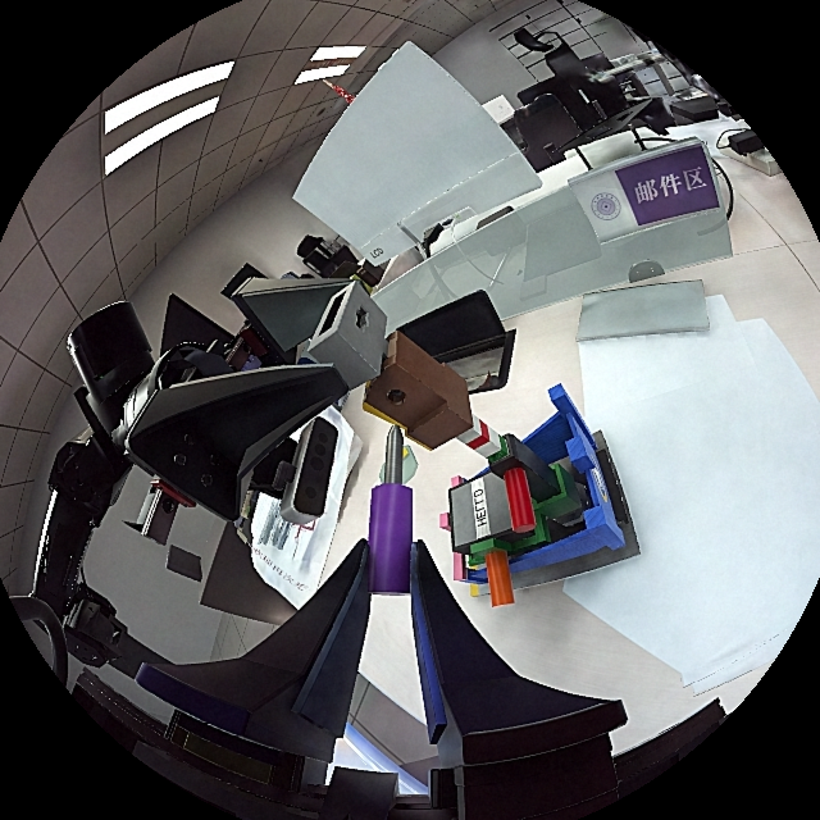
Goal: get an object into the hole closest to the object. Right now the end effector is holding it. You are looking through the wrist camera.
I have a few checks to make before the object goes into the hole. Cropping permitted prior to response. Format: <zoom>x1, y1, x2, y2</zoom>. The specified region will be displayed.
<zoom>340, 350, 470, 480</zoom>
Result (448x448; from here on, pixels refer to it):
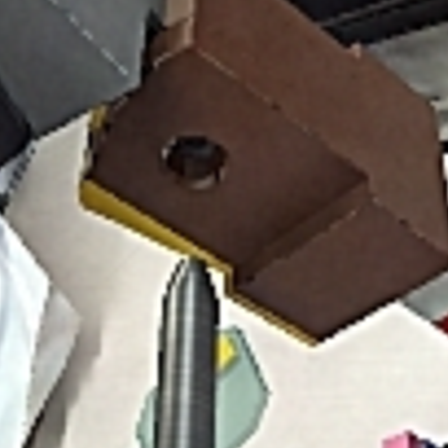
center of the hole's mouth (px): [194, 162]
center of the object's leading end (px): [192, 262]
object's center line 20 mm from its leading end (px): [186, 405]
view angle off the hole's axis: 45°
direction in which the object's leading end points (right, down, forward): [0.01, -0.78, 0.63]
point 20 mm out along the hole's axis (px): [187, 287]
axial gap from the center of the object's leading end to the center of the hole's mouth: 10.9 mm
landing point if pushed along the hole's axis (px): [195, 198]
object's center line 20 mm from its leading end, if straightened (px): [185, 400]
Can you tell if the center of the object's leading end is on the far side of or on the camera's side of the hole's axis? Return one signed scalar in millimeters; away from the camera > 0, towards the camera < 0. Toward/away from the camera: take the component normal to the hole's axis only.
6.7
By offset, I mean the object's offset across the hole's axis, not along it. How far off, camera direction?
6.7 mm too far from the camera.
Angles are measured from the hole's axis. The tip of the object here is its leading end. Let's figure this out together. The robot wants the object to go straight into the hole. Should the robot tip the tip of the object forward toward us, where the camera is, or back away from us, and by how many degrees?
Back away from us, 4 degrees.
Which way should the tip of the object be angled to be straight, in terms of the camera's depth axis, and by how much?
Away from the camera, 4°
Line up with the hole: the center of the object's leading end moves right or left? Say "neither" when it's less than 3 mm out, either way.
neither
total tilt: 4°
